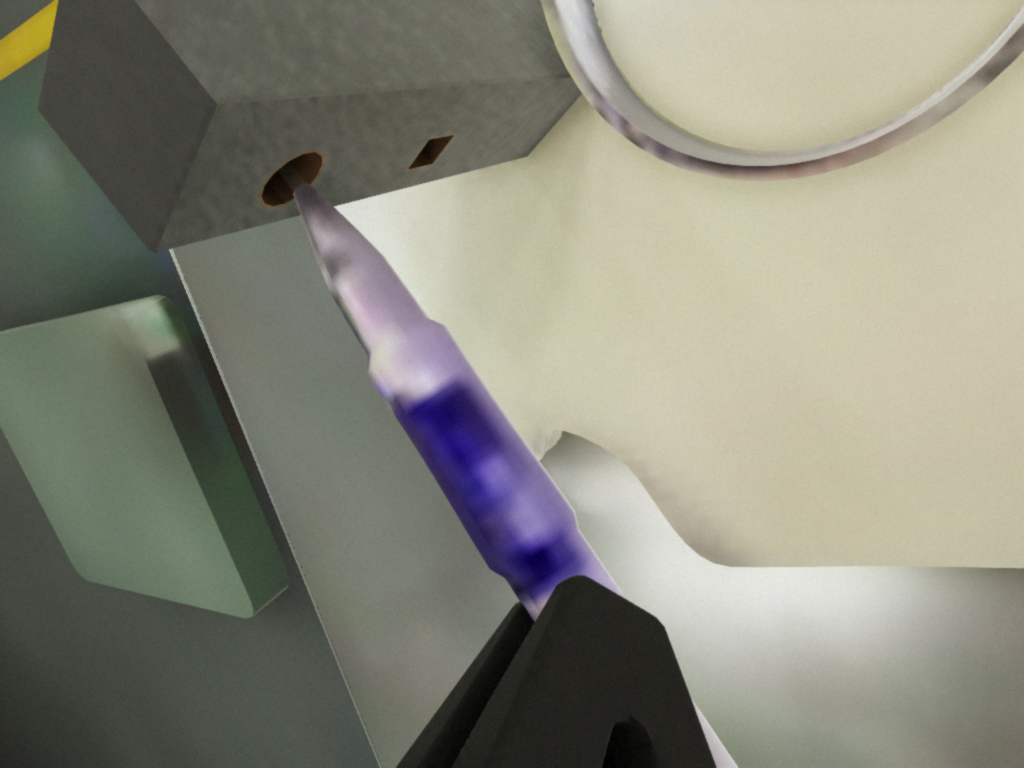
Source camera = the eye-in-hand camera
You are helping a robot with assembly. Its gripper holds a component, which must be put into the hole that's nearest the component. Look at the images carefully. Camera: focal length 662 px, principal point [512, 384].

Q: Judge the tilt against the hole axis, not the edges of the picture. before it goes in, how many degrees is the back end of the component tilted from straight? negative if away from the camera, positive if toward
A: +5°
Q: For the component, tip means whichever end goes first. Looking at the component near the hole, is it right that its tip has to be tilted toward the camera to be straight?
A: Yes
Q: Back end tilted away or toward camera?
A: toward
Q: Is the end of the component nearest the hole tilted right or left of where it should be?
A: right
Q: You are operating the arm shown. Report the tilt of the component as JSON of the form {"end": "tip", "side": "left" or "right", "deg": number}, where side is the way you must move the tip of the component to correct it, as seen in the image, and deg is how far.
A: {"end": "tip", "side": "left", "deg": 4}
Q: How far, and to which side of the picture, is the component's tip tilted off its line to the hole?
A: 4° to the right
